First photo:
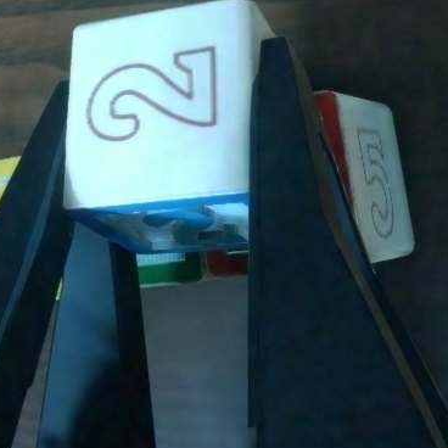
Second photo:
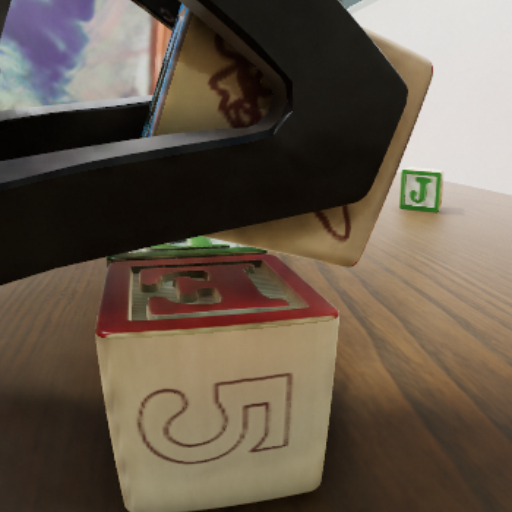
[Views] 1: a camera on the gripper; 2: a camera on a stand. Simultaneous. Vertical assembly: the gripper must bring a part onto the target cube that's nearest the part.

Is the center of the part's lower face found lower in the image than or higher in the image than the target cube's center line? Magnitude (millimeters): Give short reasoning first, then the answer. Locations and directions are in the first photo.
Leading end at (218, 163), target cube at (269, 185)
Gap along the axis ≈ 10.0 mm
Pushed straight on, it lands at (244, 164)
Its miss has a component of 20.4 px toward the top of the picture
Scale that way ≈ 5.65 px/mm
Offset = 20.4 / 5.65 = 3.6 mm
Final answer: 3.6 mm higher

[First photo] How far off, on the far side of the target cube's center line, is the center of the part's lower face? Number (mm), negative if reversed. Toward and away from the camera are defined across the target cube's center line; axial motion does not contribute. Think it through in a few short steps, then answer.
The first photo: leading end at (218, 163), target cube at (269, 185)
The second photo: leading end at (229, 209), target cube at (205, 283)
Let g be the gap along the axis, d the offset away from the first photo's camera, and s the offset downward in the first photo
s ≈ -3.6 mm
In the first photo it looks 8.7 mm out along the axis: 0.42 g + 0.91 d + 0.02 s = 8.7
In the second photo it looks 11.1 mm out along the axis: 0.94 g + 0.33 d = 11.1
Solving: g = 10.1 mm, d = 5.0 mm
Final answer: 5.0

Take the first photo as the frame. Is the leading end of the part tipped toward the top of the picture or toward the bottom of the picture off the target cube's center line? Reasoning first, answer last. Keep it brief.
Leading end at (218, 163)
20 mm back along its center line: (177, 123)
If it were straight, that would be at (156, 160)
The difference has a component of 37.3 px toward the top of the picture
At about 6.57 px/mm, that's 37.3 / 6.57 = 5.7 mm
Its tail end leans asin(5.7 / 20) = 17° that way, so its leading end points toward the bottom of the picture
Final answer: down

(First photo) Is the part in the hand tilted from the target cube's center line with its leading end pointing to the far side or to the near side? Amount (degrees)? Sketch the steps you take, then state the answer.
Leading end at (218, 163)
20 mm back along its center line: (177, 123)
If it were straight, that would be at (156, 160)
The difference has a component of 17.1 px to the near side
At about 5.55 px/mm, that's 17.1 / 5.55 = 3.1 mm
Its tail end leans asin(3.1 / 20) = 9° that way, so its leading end points to the far side
Final answer: 9 degrees to the far side
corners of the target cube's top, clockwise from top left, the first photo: (187, 115), (336, 86), (366, 267), (206, 280)
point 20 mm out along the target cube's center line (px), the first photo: (216, 185)
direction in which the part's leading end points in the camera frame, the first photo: [0.38, 0.44, 0.81]
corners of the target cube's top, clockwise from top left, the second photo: (106, 259), (275, 251), (348, 314), (90, 335)
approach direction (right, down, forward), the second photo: [-0.02, 0.98, 0.22]
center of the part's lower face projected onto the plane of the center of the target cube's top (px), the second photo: (229, 272)

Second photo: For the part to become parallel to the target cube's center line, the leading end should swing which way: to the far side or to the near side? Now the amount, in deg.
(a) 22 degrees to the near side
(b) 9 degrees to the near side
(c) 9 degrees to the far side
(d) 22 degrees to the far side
b

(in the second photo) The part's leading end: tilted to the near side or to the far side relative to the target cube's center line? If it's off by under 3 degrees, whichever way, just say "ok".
far side

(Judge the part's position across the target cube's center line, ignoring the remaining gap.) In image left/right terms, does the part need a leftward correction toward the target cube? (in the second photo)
Yes

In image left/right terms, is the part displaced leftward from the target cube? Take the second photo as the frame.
No
